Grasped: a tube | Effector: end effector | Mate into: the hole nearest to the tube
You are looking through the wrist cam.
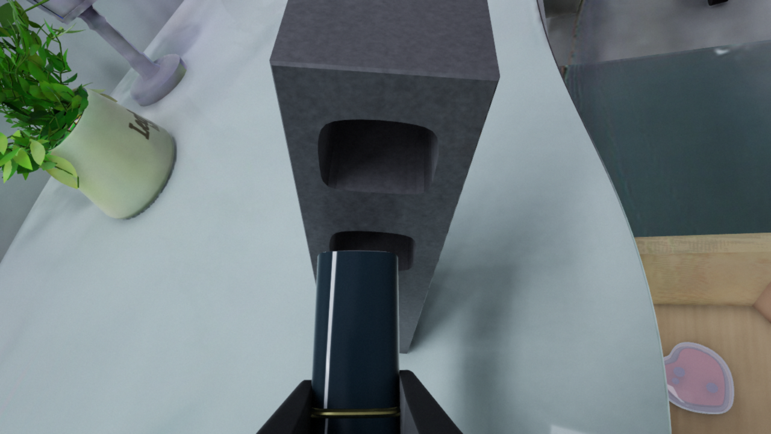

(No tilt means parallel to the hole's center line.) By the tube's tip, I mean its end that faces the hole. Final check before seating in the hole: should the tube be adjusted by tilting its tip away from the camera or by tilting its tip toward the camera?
It should be adjusted by tilting its tip 14° away from the camera.

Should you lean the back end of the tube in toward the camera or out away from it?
toward

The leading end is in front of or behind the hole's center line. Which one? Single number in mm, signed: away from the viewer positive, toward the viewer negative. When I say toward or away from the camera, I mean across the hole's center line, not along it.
-7

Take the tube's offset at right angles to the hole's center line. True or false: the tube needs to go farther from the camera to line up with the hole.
True

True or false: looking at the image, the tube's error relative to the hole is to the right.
False

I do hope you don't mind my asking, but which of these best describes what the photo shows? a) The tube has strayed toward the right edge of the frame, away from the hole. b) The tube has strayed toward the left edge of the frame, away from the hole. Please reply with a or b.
b
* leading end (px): [358, 258]
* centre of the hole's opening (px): [372, 252]
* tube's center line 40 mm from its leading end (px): [355, 423]
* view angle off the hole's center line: 61°
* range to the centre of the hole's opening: 12.3 cm
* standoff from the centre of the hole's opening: 6 mm
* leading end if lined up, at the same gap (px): [371, 271]
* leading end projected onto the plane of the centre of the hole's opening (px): [359, 238]
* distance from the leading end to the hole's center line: 8 mm
